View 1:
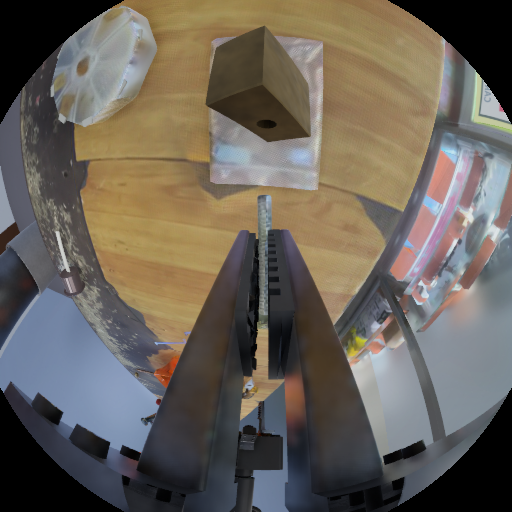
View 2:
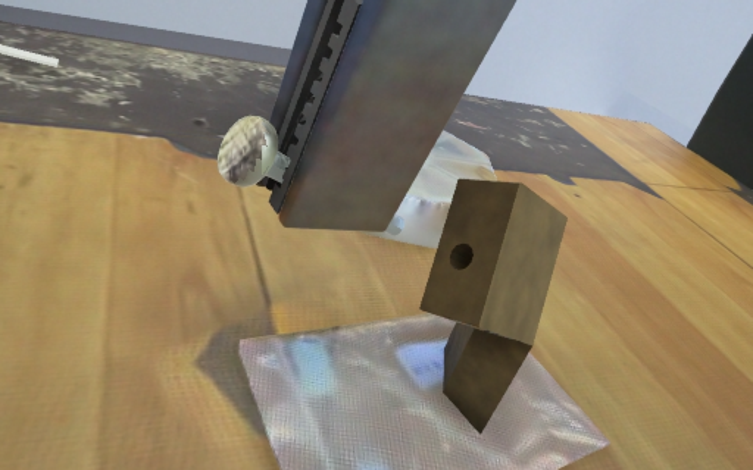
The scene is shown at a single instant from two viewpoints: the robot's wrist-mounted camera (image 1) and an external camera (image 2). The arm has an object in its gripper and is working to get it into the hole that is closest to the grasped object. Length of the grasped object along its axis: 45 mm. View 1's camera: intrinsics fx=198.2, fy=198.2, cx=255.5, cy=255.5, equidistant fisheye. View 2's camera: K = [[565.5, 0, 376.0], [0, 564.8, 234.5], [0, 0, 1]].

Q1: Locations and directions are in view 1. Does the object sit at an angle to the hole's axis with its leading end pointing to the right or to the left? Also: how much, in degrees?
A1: 3° left
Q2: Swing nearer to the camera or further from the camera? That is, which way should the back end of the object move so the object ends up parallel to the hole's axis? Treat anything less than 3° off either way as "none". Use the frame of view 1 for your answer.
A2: none
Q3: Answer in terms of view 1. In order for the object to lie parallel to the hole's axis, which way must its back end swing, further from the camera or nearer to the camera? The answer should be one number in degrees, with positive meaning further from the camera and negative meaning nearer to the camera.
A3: 2
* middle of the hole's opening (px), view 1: (266, 124)
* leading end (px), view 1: (264, 195)
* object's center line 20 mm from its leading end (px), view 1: (264, 254)
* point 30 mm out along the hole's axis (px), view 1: (263, 206)
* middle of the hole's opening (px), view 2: (461, 256)
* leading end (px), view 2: (396, 226)
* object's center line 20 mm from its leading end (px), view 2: (338, 197)
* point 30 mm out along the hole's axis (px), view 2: (387, 220)
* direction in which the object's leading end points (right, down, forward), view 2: [0.61, 0.28, 0.74]
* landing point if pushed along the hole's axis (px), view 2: (461, 257)
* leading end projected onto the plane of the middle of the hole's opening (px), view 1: (266, 124)
